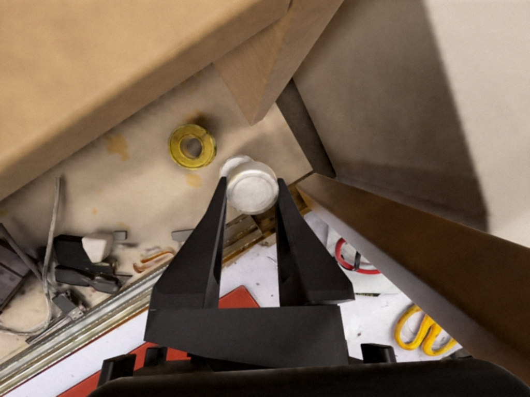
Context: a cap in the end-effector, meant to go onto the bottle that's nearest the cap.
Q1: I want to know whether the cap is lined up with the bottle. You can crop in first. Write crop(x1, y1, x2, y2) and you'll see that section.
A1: crop(200, 130, 300, 230)
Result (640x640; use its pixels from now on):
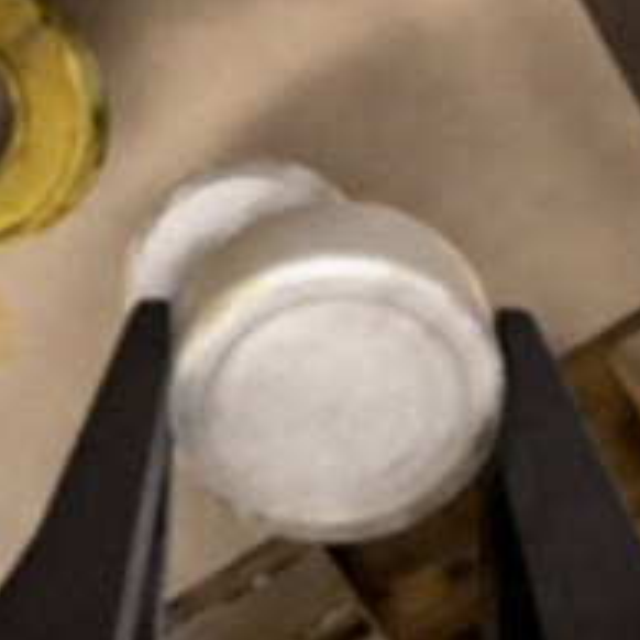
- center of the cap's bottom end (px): (332, 345)
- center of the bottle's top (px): (250, 298)
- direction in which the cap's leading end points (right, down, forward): [-0.07, -0.58, 0.81]
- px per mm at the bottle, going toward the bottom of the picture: 9.6
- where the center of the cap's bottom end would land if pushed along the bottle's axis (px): (330, 333)

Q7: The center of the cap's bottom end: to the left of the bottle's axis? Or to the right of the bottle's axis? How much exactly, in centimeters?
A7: right, 0.82 cm

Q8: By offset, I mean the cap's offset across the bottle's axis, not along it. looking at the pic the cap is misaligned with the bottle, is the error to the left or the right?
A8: to the right

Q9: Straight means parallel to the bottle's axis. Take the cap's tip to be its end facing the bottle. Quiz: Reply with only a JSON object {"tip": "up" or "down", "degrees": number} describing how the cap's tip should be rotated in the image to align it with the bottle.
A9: {"tip": "down", "degrees": 23}

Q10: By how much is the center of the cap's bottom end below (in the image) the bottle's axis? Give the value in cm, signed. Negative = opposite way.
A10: +0.37

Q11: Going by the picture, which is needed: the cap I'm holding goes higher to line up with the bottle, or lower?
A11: higher
